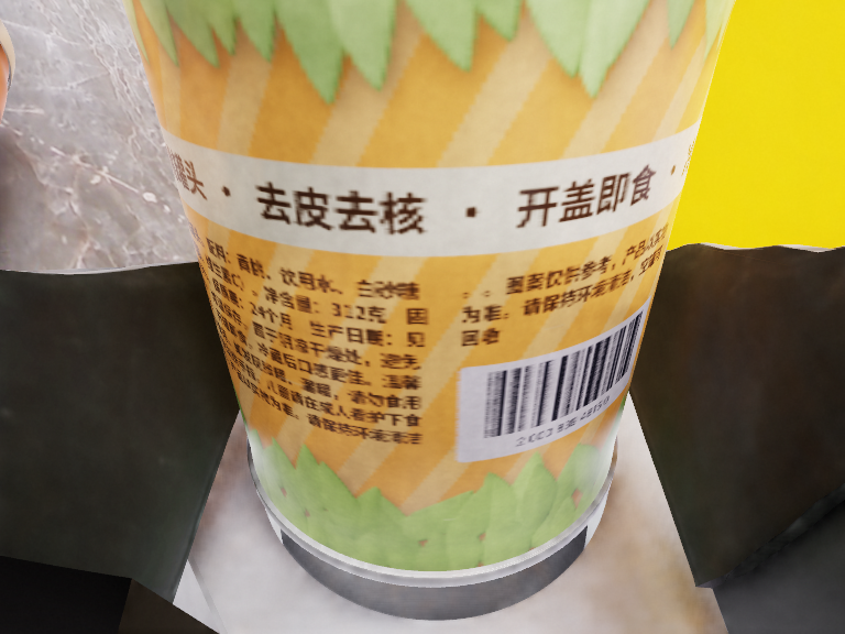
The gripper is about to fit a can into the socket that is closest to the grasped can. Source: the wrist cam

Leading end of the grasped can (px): (431, 415)
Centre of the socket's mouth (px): (433, 431)
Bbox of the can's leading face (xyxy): [249, 318, 615, 588]
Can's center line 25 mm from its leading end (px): (430, 320)
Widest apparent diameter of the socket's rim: 352 px
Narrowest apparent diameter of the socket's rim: 303 px
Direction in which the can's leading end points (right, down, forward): [0.02, 0.84, 0.55]
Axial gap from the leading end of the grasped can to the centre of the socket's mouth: 6.7 mm
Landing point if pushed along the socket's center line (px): (431, 433)
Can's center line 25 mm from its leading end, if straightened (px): (431, 334)
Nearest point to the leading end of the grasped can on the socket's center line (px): (433, 413)
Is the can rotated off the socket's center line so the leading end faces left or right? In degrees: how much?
Right, 0.5 degrees
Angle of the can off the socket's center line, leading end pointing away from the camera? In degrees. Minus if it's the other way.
-9.6
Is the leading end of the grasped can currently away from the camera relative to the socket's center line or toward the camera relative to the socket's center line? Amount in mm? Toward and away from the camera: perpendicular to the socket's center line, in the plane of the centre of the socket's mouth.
Toward, 0.5 mm
